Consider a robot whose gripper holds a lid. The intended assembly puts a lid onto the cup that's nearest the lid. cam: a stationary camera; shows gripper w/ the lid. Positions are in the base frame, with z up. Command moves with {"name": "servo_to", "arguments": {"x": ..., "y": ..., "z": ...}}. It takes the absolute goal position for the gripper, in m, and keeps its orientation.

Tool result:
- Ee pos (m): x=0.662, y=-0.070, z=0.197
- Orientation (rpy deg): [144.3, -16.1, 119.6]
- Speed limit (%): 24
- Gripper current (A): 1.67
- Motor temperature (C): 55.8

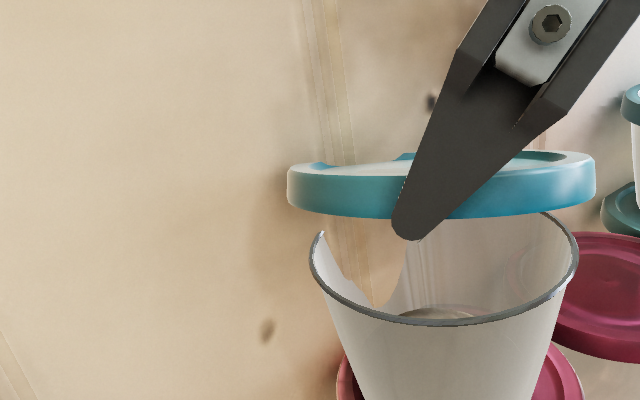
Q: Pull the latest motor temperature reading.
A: 55.8 C
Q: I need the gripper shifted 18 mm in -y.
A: {"name": "servo_to", "arguments": {"x": 0.662, "y": -0.088, "z": 0.197}}
